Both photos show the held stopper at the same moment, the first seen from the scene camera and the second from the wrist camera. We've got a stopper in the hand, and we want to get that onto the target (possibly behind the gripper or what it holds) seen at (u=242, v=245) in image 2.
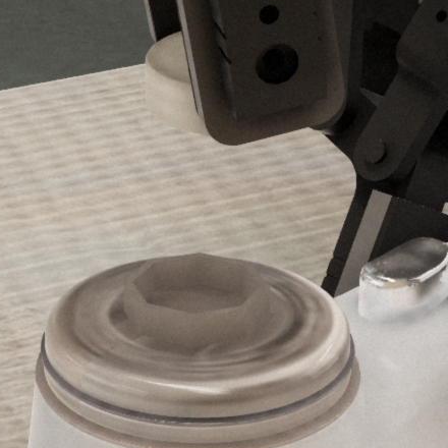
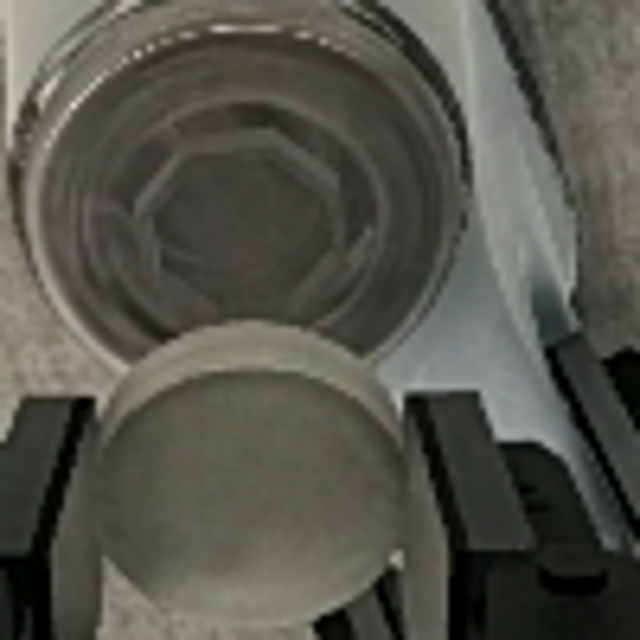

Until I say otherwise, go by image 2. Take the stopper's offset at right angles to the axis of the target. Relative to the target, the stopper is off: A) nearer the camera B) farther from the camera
B
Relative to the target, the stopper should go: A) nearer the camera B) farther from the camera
A
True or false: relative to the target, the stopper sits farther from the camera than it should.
True
